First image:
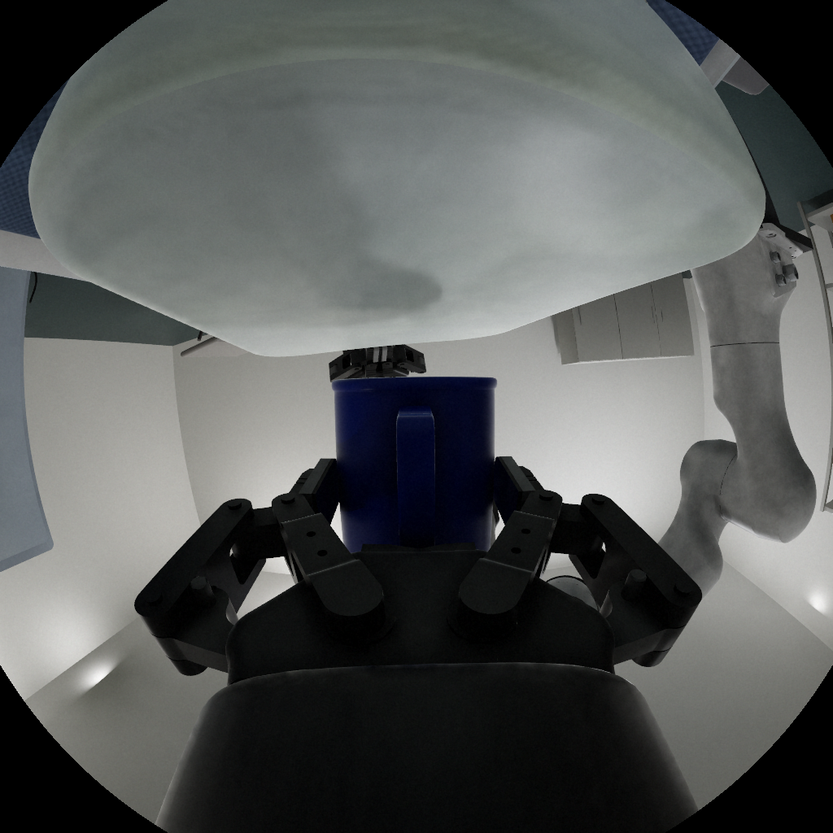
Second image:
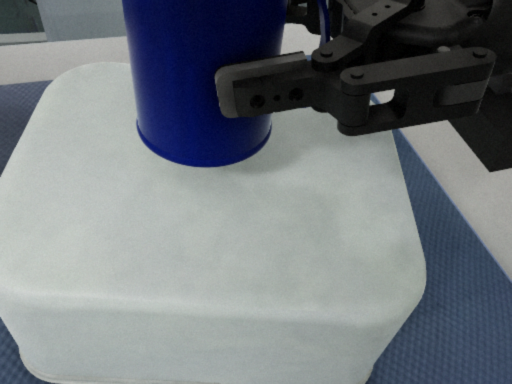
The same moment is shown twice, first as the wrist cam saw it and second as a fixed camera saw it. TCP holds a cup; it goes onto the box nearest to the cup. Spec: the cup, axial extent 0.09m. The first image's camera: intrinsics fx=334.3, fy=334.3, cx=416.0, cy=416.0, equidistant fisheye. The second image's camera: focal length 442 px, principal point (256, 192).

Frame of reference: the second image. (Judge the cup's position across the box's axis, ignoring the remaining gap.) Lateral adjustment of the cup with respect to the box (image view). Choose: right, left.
Right
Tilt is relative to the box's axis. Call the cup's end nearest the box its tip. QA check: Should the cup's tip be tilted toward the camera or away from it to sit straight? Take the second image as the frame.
The tip should be tilted 5° away from the camera.
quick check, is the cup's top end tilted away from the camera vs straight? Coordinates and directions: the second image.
yes
